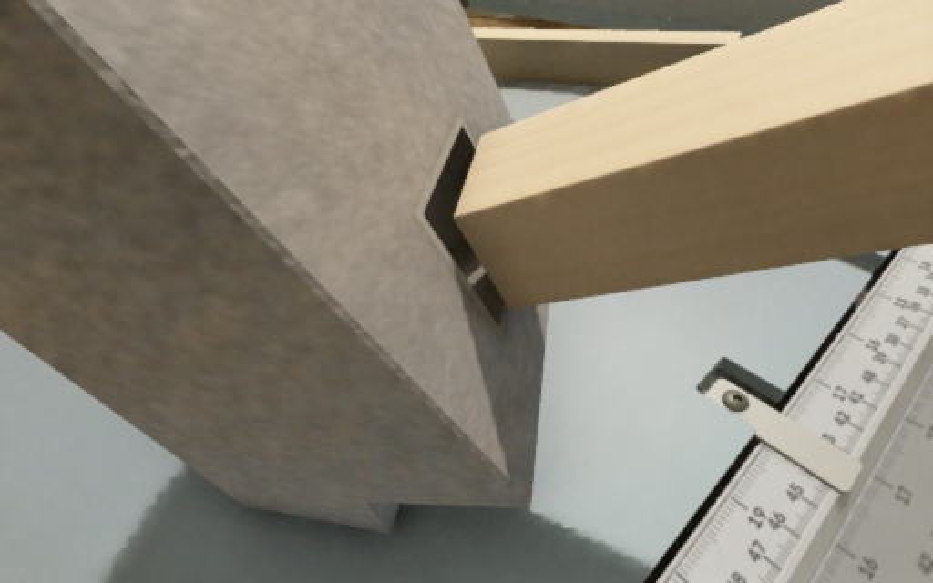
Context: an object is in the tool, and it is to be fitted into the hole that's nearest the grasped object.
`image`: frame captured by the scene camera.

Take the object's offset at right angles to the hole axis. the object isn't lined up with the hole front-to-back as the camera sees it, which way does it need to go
forward, toward the camera
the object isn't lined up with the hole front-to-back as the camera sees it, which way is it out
back, away from the camera
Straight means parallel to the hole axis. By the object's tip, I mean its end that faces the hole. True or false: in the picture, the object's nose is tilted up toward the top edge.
True
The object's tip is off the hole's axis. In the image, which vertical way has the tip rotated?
Up
